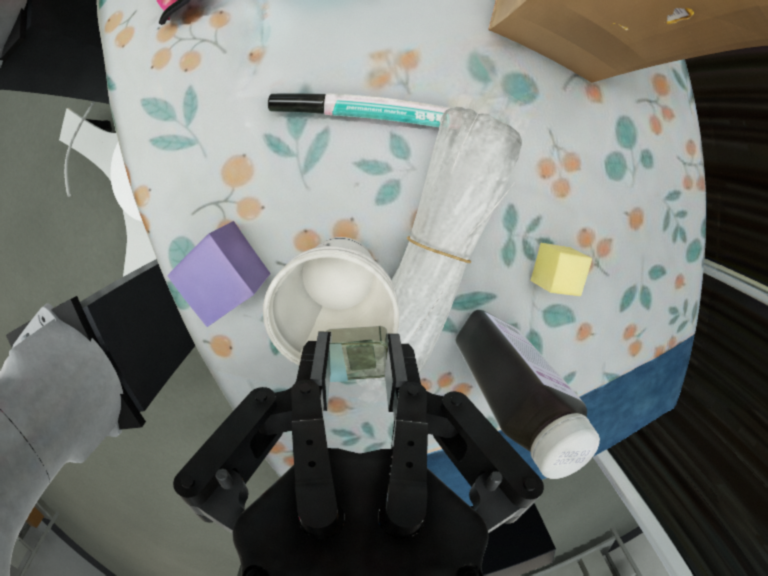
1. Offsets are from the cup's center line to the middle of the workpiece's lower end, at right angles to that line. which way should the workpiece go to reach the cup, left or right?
left
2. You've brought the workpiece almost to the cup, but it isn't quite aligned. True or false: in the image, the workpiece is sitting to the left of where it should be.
False
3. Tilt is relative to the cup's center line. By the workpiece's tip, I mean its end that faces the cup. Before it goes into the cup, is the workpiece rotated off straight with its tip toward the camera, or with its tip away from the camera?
It's rotated with its tip toward the camera.
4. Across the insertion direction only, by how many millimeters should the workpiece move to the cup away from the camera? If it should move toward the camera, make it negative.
-12.0 mm
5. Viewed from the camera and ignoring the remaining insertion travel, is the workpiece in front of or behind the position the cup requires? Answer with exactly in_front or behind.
behind
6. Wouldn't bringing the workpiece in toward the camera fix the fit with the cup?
Yes
